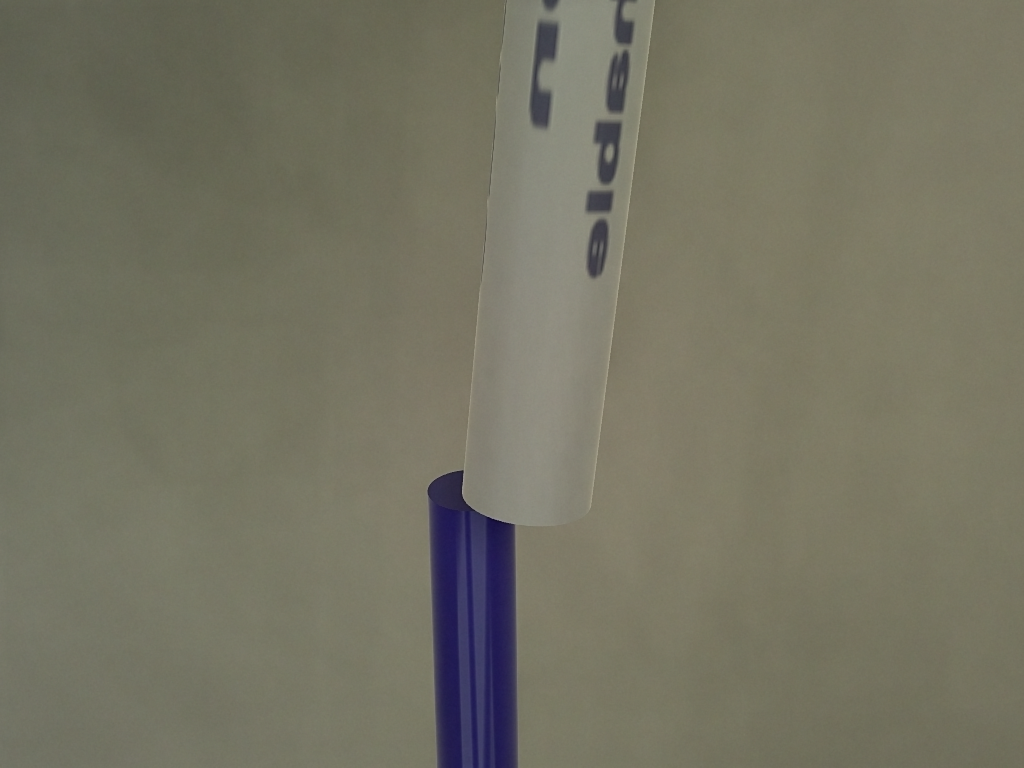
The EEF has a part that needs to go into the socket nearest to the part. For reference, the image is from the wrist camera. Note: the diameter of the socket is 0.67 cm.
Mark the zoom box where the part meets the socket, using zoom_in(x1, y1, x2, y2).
zoom_in(110, 218, 660, 768)
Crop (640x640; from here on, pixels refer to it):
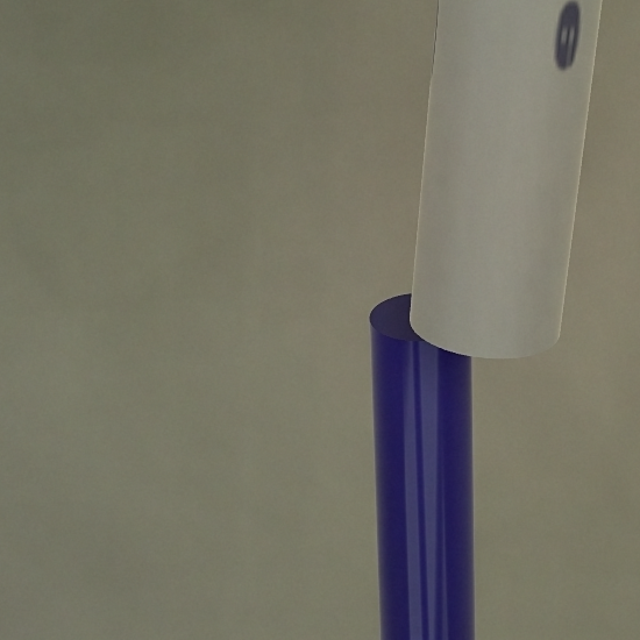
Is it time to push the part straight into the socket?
Not yet. Swing the part's tail end 6 deg left and 4 deg to the near side, pivoting on its leading end. Move the part 3.7 mm right and 5.6 mm to the near side. Then slide it straight in.
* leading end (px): [420, 316]
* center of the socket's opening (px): [484, 324]
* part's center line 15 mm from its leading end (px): [425, 526]
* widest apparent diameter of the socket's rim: 125 px
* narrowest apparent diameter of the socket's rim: 52 px
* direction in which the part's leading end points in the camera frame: [-0.01, -0.92, -0.39]
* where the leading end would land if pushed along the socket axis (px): [423, 278]
